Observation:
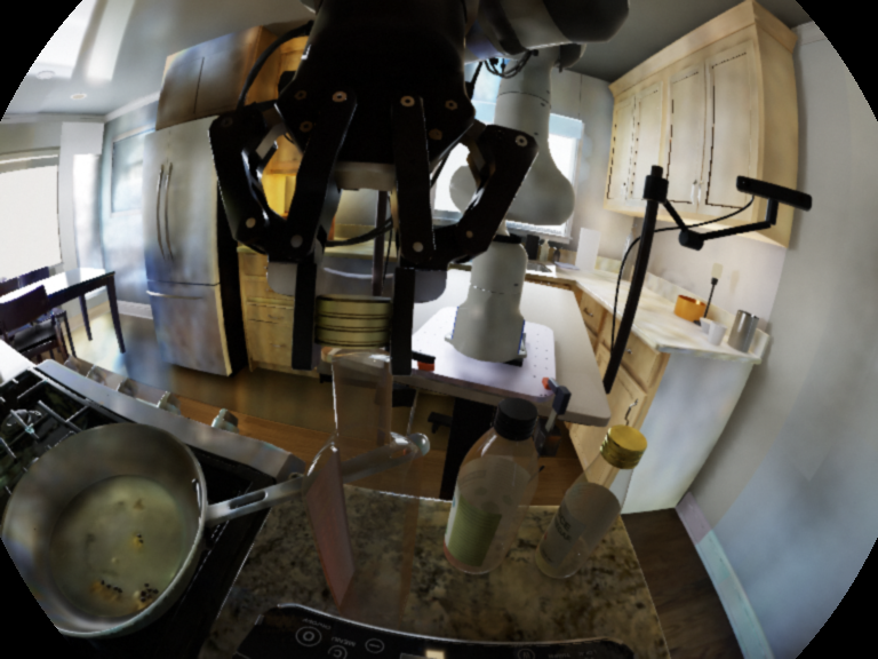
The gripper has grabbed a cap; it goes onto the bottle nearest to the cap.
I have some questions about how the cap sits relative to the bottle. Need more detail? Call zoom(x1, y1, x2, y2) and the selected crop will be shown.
zoom(280, 280, 420, 420)
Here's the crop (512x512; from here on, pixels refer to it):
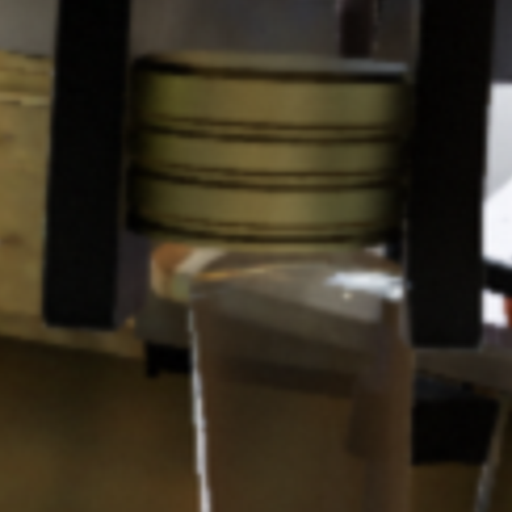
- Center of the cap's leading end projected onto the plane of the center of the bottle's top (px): (268, 301)
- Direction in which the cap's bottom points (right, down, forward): [-0.07, 0.99, 0.14]
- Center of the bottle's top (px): (302, 288)
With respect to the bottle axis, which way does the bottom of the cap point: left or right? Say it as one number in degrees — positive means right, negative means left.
-2
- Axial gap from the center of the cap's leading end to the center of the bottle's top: 9 mm
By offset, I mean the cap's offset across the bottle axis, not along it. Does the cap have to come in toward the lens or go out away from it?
out
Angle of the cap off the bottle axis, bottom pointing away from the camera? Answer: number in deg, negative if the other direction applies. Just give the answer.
-14
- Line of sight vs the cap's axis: 79°
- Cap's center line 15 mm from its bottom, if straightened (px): (269, 83)
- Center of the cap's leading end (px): (268, 223)
